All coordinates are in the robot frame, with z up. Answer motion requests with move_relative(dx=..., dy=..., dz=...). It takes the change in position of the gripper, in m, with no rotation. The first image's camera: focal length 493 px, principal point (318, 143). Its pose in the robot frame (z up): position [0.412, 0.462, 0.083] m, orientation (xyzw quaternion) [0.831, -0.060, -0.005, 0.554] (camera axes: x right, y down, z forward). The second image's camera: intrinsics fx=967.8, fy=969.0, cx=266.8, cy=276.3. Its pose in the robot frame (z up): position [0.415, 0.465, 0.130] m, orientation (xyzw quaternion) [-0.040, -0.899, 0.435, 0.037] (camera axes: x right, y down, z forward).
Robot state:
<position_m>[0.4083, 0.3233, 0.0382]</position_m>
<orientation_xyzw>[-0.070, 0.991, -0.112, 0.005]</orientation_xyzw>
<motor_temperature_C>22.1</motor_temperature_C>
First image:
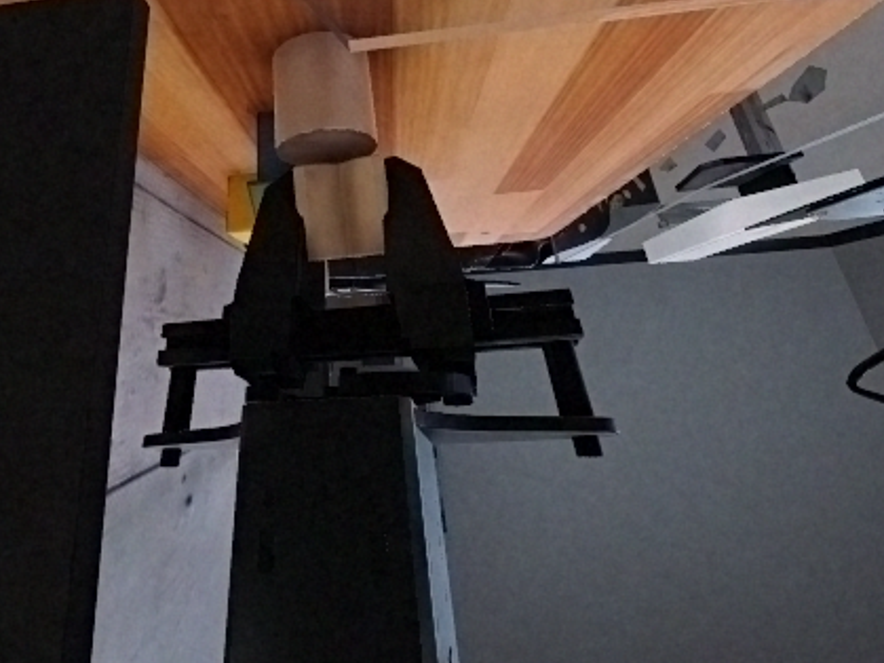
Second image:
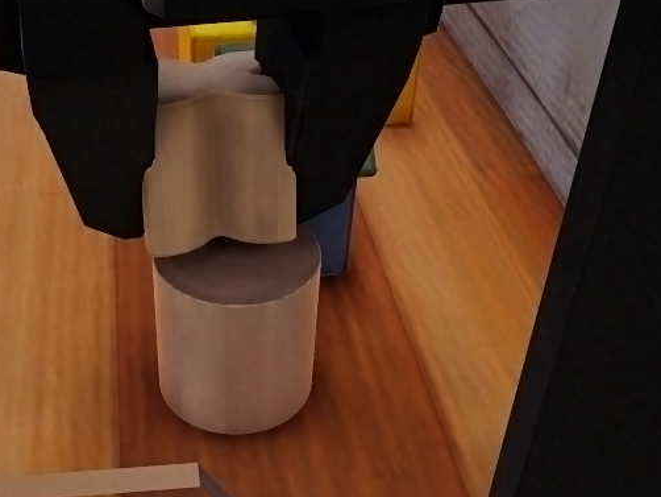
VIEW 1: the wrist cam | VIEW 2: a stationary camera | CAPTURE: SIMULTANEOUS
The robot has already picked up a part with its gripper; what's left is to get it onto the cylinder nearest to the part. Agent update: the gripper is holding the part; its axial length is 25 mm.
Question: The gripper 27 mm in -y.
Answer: move_relative(dx=0.0000, dy=-0.0270, dz=0.0000)
